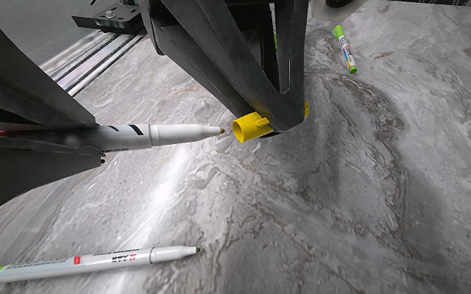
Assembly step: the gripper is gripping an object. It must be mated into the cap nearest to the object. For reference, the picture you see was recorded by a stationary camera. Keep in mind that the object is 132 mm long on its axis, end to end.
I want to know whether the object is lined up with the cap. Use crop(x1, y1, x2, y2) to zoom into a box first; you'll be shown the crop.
crop(150, 100, 250, 200)
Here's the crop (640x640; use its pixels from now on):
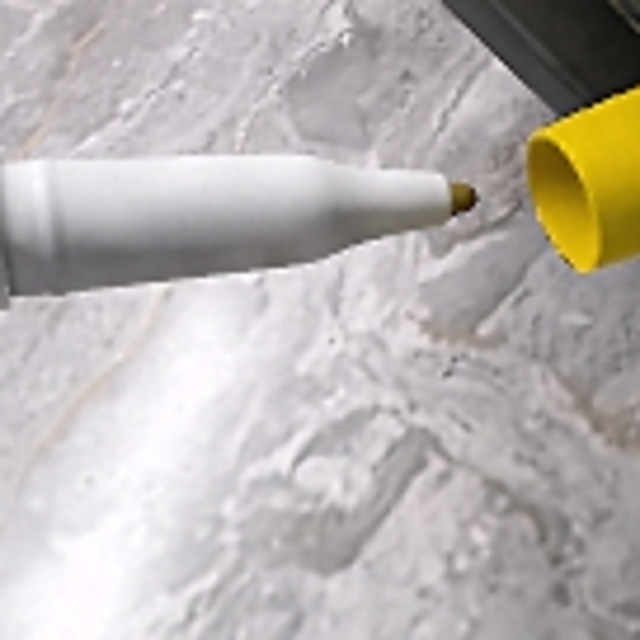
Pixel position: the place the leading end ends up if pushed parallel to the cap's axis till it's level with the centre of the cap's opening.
(520, 181)
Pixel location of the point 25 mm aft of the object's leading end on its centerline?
(126, 222)
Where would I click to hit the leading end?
(477, 196)
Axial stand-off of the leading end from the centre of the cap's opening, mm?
3.7 mm
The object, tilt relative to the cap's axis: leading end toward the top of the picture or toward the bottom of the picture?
Down
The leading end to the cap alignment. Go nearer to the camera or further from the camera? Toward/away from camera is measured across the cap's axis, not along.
Nearer
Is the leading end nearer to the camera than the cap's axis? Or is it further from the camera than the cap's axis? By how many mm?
Further, 6.2 mm
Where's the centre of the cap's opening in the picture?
(560, 204)
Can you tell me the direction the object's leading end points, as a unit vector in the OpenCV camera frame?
[0.91, -0.11, 0.41]
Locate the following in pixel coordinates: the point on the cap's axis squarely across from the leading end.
(516, 221)
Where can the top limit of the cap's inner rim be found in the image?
(537, 140)
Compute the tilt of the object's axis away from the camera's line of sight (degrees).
69°
